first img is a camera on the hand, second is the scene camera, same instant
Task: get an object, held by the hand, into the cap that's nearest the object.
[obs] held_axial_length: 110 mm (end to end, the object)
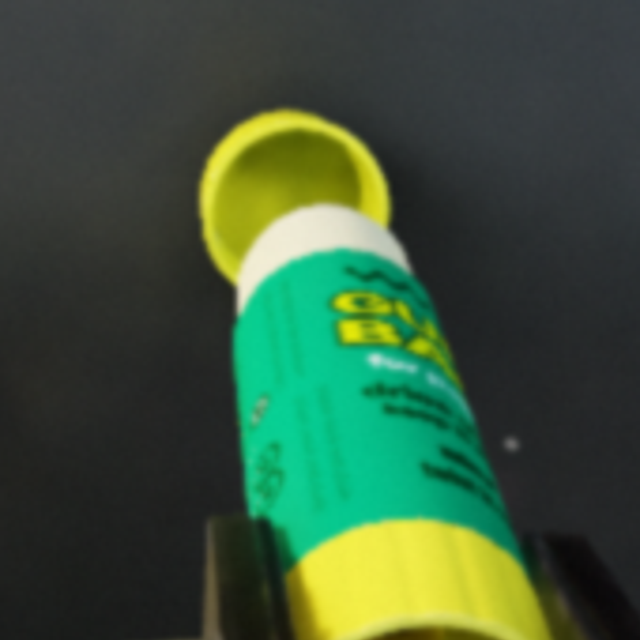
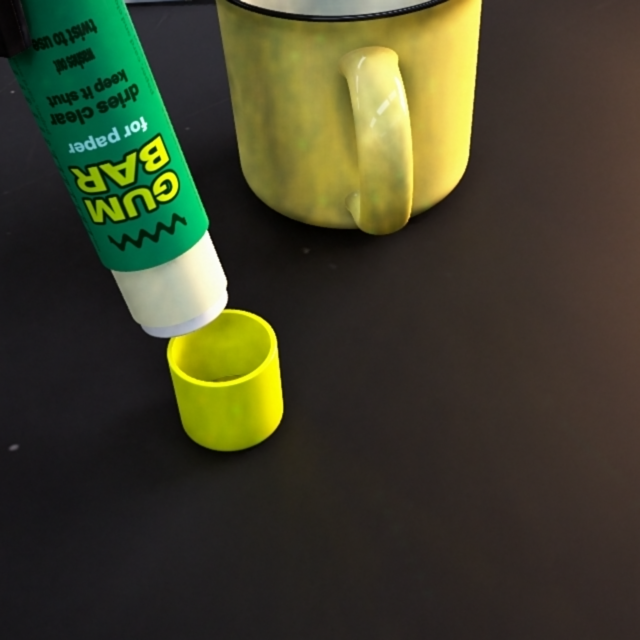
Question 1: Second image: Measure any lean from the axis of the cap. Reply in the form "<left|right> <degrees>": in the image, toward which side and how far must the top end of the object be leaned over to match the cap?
right 11
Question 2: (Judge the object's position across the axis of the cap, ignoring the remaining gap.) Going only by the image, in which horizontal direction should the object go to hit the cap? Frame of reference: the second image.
Rightward
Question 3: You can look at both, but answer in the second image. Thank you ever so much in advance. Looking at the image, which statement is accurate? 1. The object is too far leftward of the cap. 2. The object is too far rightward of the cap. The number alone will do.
1
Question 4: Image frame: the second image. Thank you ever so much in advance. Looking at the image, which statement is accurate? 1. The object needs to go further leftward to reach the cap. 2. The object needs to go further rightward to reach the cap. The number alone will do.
2
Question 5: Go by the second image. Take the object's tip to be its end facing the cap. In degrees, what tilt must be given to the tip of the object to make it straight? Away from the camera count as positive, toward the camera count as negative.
+10°
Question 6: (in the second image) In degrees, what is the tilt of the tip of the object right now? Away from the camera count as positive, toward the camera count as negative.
-10°
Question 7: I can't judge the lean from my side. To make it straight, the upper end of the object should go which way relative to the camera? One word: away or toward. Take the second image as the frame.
toward
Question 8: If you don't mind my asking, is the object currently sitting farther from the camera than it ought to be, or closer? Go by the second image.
farther
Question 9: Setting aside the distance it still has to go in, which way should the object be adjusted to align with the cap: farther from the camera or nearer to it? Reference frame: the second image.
Nearer
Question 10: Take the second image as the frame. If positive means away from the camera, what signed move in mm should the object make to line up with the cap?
-3.9 mm
